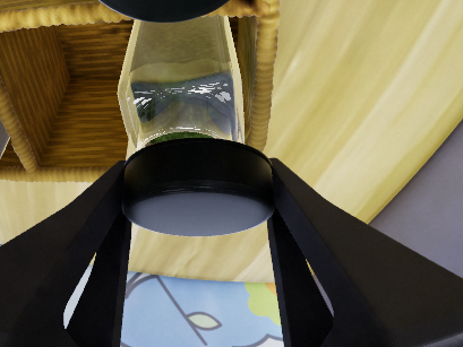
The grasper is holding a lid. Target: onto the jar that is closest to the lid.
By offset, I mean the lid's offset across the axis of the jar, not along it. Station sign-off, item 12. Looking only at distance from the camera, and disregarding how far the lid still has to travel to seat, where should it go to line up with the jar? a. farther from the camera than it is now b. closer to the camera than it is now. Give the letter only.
a
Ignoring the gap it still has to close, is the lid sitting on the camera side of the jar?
Yes
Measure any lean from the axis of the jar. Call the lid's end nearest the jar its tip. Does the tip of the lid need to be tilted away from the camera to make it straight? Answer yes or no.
yes
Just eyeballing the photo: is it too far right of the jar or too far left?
It's too far right.
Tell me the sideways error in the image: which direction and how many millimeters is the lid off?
Right, 4.0 mm
